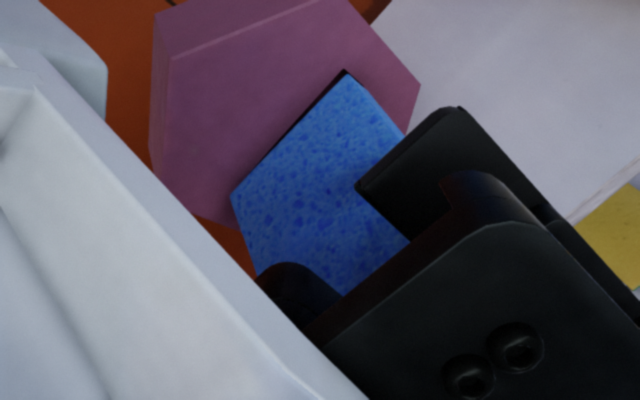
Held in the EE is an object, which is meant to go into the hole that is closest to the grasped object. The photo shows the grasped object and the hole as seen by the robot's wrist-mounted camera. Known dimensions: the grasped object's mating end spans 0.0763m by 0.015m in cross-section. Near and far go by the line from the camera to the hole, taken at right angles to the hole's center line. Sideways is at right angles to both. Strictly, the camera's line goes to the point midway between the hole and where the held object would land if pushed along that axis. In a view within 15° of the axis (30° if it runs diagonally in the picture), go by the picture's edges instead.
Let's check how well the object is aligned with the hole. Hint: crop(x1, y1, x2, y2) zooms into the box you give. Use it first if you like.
crop(130, 10, 500, 380)
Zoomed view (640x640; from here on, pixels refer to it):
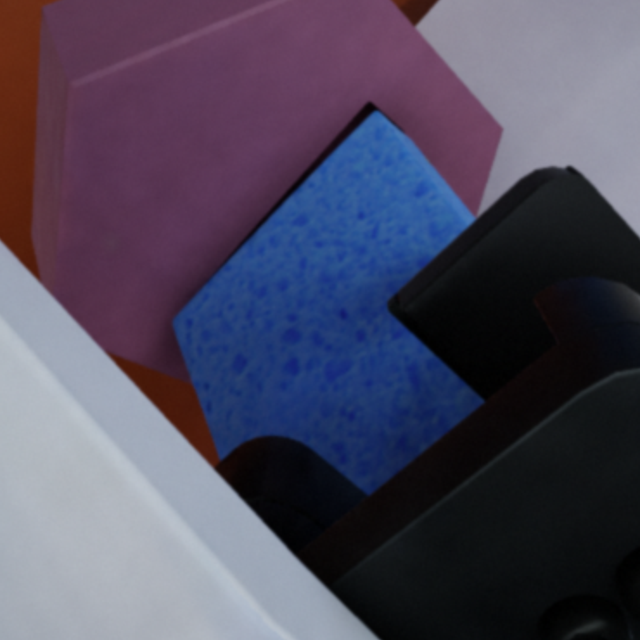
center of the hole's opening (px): [286, 227]
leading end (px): [282, 231]
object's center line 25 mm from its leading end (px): [317, 297]
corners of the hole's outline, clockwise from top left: [370, 98], [405, 132], [217, 334], [175, 315]
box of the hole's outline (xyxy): [175, 98, 405, 334]
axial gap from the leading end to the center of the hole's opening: 6.6 mm
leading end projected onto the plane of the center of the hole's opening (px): [274, 217]
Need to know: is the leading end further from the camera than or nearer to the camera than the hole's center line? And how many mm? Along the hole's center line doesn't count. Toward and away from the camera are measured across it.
5.0 mm nearer
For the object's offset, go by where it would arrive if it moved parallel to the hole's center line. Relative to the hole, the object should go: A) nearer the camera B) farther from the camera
B
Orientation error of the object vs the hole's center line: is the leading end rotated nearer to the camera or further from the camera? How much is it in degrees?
2° nearer
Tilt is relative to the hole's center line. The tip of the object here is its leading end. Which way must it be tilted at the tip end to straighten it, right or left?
left
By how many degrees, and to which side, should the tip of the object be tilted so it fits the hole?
3° to the left
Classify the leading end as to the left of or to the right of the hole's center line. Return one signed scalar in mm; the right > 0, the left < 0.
-1.4
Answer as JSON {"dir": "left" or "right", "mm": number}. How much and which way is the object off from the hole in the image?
{"dir": "left", "mm": 1.4}
